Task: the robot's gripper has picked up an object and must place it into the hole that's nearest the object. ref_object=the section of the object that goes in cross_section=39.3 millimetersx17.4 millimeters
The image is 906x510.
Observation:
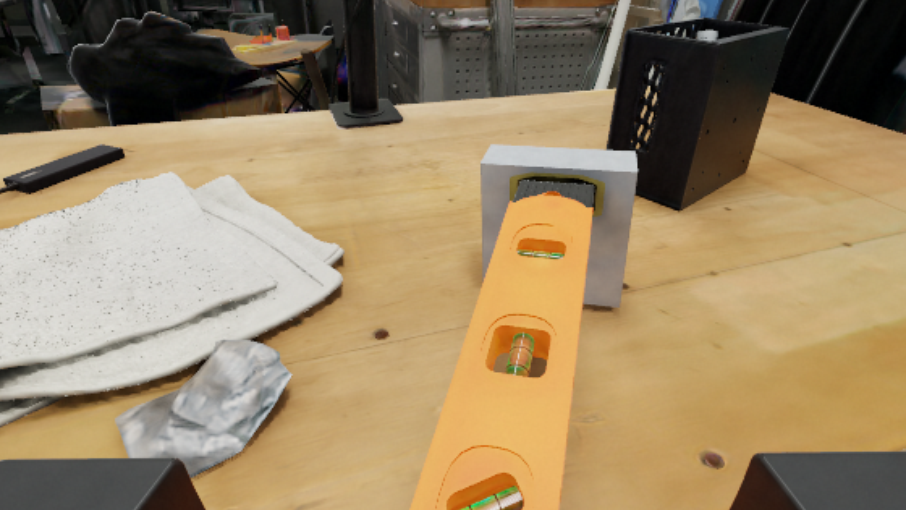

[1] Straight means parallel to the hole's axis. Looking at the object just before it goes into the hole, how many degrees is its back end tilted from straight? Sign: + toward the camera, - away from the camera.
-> -10°
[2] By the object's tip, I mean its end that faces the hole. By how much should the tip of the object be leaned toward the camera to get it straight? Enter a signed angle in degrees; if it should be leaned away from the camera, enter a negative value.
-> -10°
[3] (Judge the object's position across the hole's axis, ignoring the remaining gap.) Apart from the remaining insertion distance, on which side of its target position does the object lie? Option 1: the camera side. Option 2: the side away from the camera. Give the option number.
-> 1
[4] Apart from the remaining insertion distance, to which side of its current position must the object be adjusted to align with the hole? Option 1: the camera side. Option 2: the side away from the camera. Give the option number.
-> 2
